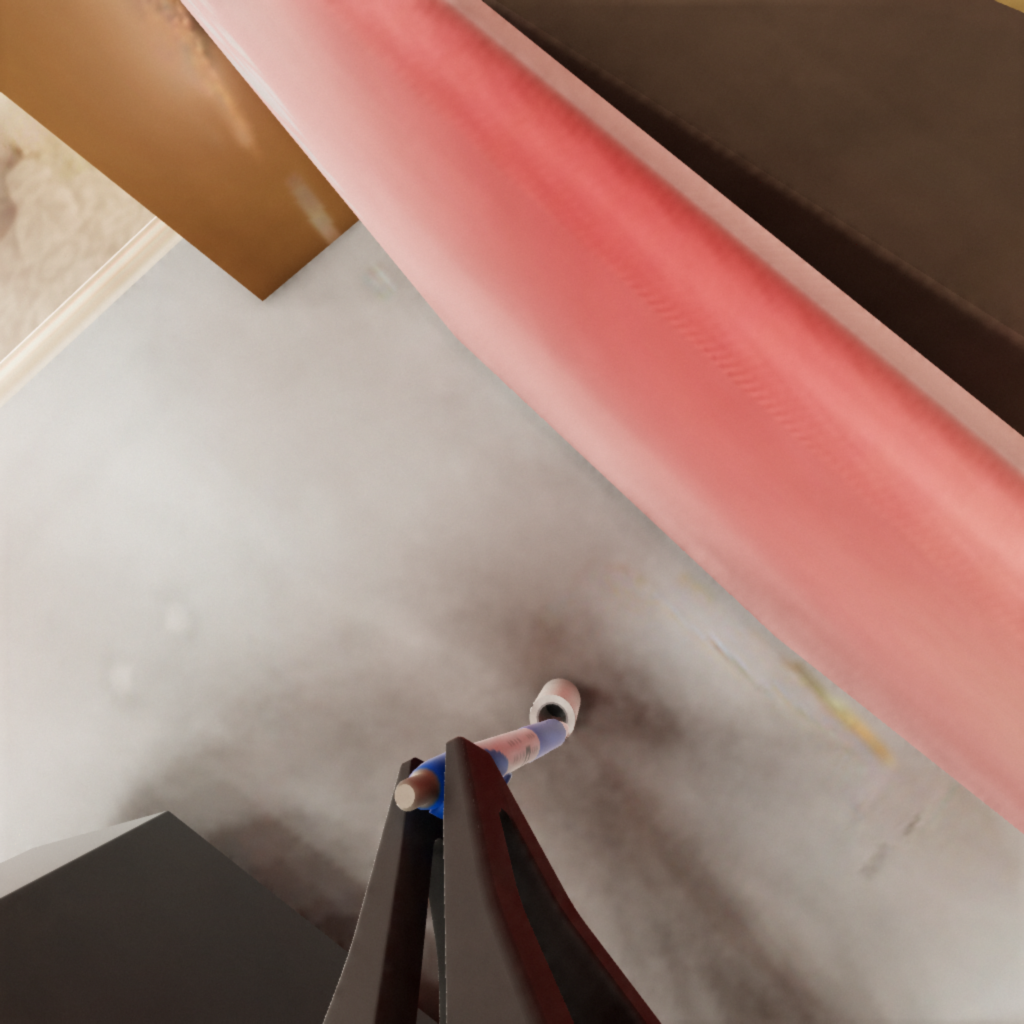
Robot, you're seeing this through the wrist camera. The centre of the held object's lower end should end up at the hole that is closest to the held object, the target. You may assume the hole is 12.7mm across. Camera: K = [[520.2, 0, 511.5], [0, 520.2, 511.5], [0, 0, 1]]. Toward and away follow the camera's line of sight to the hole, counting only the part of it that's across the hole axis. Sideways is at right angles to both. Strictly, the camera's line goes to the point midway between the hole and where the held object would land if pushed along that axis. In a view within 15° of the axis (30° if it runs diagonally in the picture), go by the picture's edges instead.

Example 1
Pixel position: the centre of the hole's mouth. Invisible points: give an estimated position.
[552, 718]
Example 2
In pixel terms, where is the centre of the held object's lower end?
[564, 728]
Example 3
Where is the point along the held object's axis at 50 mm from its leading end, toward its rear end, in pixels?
[533, 741]
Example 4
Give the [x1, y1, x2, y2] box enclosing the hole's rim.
[538, 704, 565, 732]
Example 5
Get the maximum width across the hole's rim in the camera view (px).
29 px
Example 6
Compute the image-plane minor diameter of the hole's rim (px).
27 px
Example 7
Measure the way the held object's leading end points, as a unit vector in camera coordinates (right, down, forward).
[0.29, 0.29, 0.91]
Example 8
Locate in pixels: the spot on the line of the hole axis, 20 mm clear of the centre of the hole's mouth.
[547, 730]
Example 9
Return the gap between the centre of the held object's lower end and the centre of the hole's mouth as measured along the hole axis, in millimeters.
26 mm
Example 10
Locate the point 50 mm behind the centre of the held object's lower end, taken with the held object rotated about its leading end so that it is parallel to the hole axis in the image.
[550, 772]
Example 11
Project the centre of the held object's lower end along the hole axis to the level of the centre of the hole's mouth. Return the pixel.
[568, 712]
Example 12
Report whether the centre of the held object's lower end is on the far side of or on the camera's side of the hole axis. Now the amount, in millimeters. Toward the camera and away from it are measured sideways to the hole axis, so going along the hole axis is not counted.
Camera's side, 5 mm
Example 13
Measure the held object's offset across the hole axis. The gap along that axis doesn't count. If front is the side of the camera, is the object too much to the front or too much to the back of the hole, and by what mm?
Too much to the front, 5 mm.
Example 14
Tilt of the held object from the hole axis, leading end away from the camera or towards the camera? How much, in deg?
Away, 7°
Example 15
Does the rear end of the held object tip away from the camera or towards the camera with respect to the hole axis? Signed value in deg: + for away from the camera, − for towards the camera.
-7
